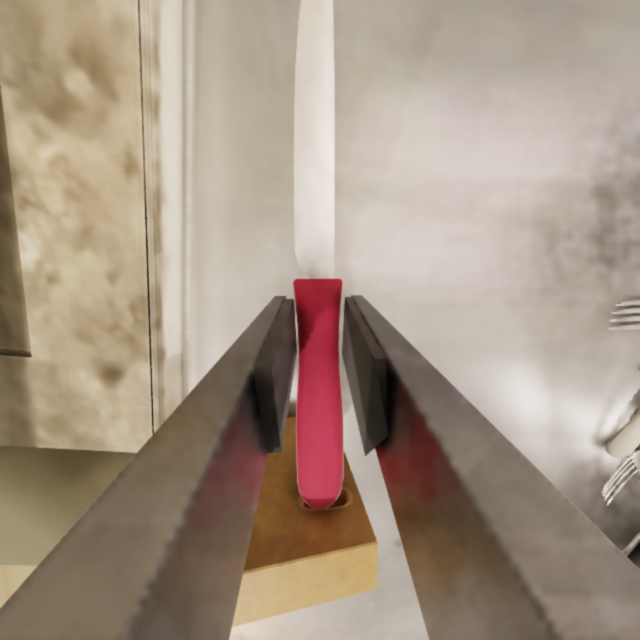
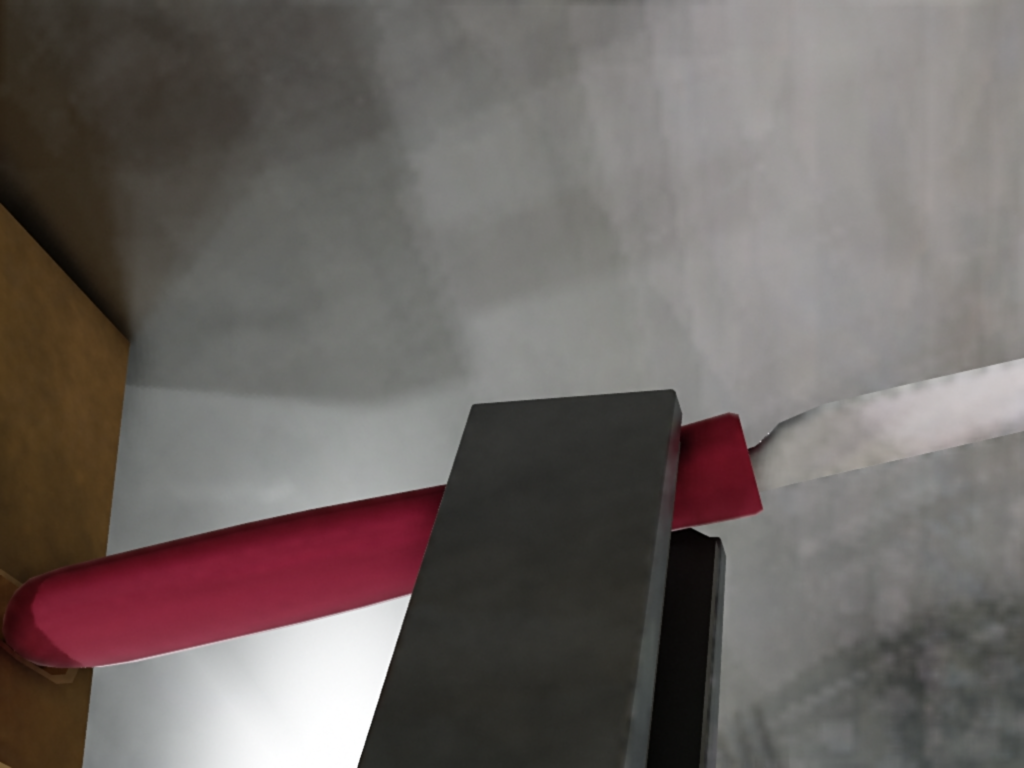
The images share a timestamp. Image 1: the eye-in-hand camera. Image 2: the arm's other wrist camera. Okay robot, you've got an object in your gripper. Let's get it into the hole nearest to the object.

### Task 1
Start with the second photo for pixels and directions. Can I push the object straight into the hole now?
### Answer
No. Tilt the object's tail end 2° toward the top of the picture, pivoting on its leading end. Shift the object 1 mm toward the top of the picture and 4 mm away from the viewer. Then guide it straight in.
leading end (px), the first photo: (320, 504)
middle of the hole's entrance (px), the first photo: (325, 497)
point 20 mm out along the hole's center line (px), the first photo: (325, 459)
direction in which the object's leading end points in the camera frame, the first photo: [0.01, 0.98, 0.18]
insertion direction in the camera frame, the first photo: [0.01, 0.99, 0.13]
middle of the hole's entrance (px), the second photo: (25, 624)
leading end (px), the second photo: (14, 636)
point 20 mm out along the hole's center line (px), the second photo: (155, 589)
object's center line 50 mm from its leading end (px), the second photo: (358, 556)
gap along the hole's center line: 1 mm
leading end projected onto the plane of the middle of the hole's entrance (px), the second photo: (8, 637)
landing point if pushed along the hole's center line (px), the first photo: (320, 506)

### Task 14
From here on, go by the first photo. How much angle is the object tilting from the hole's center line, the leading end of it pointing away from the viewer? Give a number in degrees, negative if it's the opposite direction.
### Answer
3

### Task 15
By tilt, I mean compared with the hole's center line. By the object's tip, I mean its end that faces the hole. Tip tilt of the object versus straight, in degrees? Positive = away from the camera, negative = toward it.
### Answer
+3°
